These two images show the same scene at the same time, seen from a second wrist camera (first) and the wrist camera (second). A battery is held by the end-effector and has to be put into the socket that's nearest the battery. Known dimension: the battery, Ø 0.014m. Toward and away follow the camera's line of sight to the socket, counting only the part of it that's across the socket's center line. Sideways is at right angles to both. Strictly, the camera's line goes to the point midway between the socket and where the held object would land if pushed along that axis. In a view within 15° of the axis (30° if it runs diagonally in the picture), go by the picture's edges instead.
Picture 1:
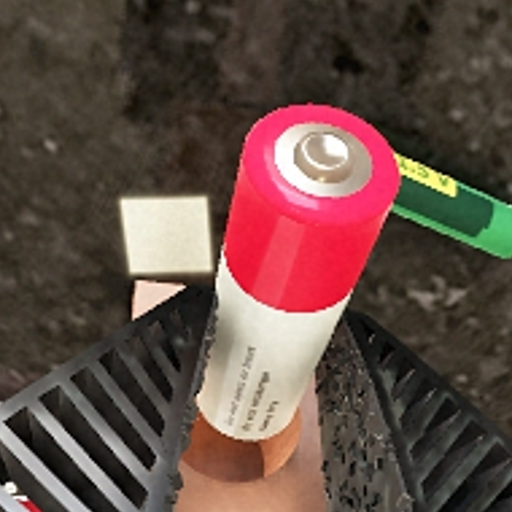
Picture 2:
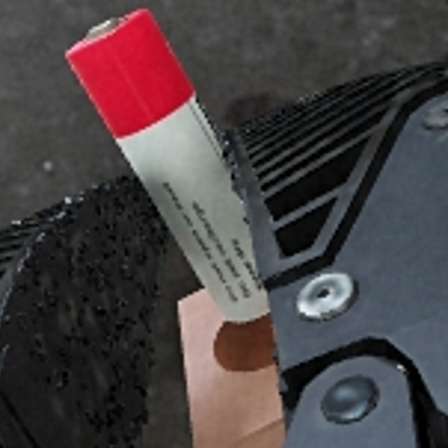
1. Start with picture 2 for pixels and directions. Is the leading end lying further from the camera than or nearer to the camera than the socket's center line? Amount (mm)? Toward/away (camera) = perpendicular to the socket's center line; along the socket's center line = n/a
further, 1.7 mm
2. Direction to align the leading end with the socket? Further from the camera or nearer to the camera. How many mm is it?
nearer, 1.7 mm
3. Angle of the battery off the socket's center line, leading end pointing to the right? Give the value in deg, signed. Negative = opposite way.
0.3
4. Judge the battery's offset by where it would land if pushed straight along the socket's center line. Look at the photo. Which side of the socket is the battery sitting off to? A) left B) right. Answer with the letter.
B
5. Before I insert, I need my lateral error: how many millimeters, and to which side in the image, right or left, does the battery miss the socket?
1.6 mm, right
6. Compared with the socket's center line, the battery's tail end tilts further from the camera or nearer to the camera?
further
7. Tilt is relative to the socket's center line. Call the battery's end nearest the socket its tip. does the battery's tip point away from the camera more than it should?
no
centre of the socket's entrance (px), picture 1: (233, 416)
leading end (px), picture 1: (246, 394)
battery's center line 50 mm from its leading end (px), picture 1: (326, 151)
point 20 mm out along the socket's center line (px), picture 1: (256, 368)
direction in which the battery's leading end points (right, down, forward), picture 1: [-0.22, 0.69, 0.69]
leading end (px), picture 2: (261, 294)
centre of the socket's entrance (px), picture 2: (267, 325)
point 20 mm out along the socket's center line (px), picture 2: (209, 227)
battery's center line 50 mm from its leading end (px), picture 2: (102, 25)
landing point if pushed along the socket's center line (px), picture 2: (273, 314)
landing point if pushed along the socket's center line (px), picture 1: (242, 403)
